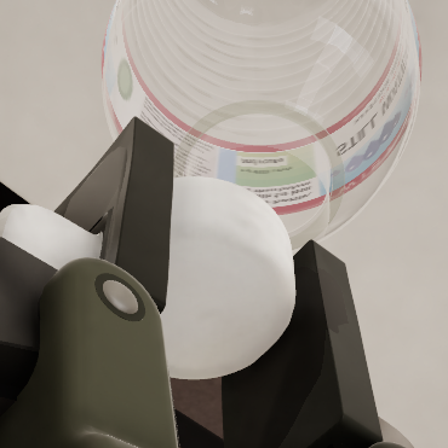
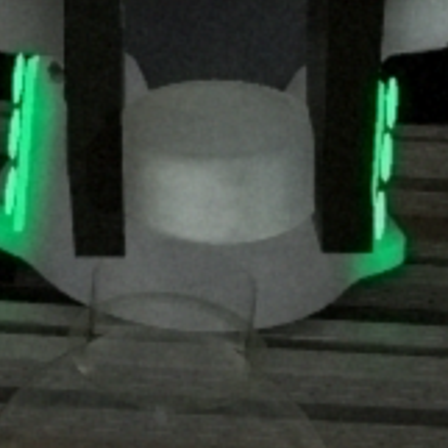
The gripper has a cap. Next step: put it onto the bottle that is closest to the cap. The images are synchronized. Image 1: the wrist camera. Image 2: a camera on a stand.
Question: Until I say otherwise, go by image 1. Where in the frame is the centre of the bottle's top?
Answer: (255, 213)
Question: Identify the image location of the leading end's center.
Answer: (193, 260)
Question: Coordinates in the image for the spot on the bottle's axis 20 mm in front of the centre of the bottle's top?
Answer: (250, 284)
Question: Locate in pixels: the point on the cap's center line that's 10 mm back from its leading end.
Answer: (193, 301)
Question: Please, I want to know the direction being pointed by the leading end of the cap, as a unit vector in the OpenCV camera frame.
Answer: [0.01, -0.56, 0.83]
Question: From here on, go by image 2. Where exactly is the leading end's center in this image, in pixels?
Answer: (216, 193)
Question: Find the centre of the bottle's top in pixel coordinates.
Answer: (174, 281)
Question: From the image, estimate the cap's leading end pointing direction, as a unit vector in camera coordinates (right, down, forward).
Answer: [0.02, 0.93, 0.37]
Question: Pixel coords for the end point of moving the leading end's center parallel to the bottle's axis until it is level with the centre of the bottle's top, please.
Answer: (209, 256)
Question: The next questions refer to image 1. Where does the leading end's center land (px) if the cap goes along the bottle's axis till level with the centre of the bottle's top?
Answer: (199, 226)
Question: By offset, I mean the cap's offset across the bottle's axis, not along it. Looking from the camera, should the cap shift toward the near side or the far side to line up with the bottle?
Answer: Near side
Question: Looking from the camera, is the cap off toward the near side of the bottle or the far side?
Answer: Far side
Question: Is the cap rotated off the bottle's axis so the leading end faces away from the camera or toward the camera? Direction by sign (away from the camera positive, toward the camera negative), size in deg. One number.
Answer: -2
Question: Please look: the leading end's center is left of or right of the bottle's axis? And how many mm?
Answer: 8.2 mm left
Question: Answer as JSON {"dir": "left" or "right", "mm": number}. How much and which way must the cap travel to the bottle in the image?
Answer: {"dir": "right", "mm": 8.2}
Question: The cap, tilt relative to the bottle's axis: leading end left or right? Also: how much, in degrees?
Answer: 5° left
